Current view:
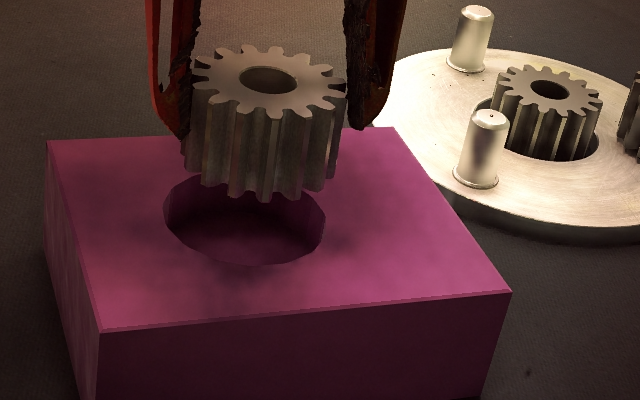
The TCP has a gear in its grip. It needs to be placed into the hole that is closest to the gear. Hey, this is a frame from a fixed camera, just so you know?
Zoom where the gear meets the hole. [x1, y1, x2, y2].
[130, 40, 410, 320]
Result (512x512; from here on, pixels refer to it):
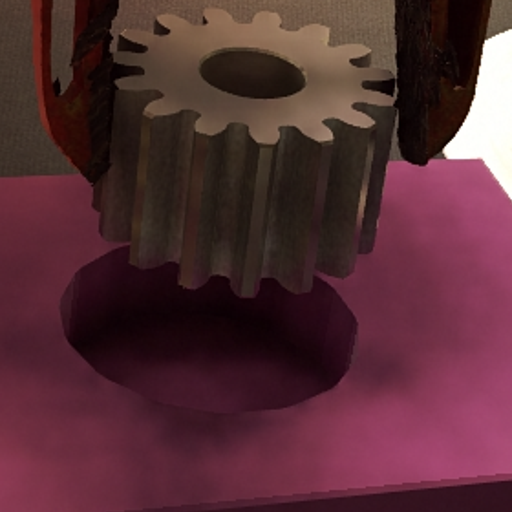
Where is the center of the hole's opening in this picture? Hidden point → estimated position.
[211, 320]
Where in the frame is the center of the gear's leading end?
[234, 221]
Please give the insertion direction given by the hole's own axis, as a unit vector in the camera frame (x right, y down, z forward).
[-0.15, 0.82, 0.55]
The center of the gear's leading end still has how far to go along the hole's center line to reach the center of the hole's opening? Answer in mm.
19.7 mm
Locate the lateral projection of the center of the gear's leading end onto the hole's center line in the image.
[226, 212]
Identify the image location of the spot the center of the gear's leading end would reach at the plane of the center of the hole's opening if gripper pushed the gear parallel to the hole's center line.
[218, 328]
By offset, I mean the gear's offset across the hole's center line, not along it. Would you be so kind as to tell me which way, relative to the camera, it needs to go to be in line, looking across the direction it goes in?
Away from the camera
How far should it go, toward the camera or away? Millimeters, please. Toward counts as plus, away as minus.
-1.9 mm
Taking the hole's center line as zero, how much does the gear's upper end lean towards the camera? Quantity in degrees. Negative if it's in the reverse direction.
-1
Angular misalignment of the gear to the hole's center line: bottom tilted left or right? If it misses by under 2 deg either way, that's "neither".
neither
